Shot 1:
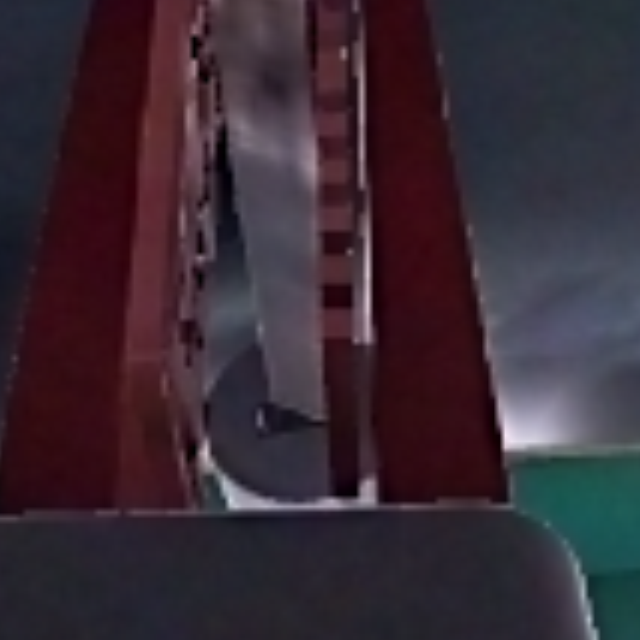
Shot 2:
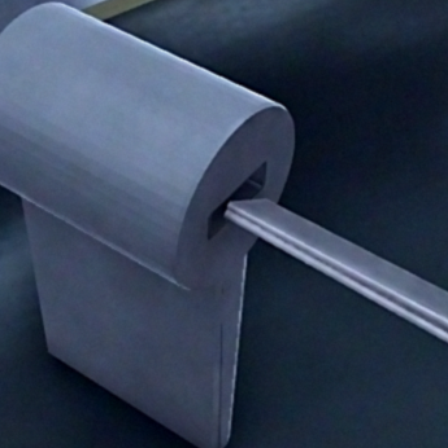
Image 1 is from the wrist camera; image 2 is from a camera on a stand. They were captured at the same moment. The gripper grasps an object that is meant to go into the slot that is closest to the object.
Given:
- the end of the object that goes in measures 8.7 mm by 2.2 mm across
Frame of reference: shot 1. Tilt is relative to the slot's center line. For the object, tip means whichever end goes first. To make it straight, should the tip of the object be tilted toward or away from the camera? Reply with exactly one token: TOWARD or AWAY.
TOWARD
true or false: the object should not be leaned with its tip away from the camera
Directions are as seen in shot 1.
true
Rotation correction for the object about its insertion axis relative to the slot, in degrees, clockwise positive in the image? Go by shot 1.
-34
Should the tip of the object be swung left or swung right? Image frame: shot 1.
It should be swung right.
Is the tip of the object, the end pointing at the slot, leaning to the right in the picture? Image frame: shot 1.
No
